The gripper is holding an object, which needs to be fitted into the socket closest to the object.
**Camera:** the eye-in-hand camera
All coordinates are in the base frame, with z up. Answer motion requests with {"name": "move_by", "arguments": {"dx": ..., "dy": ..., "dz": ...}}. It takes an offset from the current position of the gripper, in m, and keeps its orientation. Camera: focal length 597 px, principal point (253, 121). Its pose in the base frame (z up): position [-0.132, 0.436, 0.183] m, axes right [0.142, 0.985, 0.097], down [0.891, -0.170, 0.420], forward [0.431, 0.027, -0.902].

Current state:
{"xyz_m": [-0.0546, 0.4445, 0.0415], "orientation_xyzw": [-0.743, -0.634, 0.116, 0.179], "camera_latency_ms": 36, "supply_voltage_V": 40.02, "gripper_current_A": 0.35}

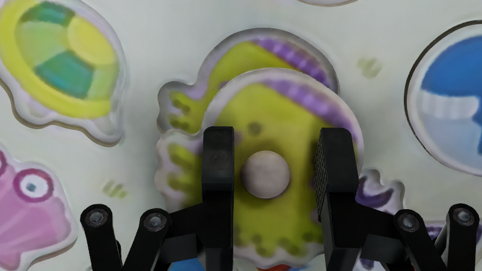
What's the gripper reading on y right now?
0.4445
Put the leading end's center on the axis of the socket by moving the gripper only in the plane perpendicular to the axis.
{"name": "move_by", "arguments": {"dx": -0.0035, "dy": 0.0006, "dz": 0.0000}}
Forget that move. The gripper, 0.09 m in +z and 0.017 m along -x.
{"name": "move_by", "arguments": {"dx": -0.0170, "dy": 0.0000, "dz": 0.0900}}
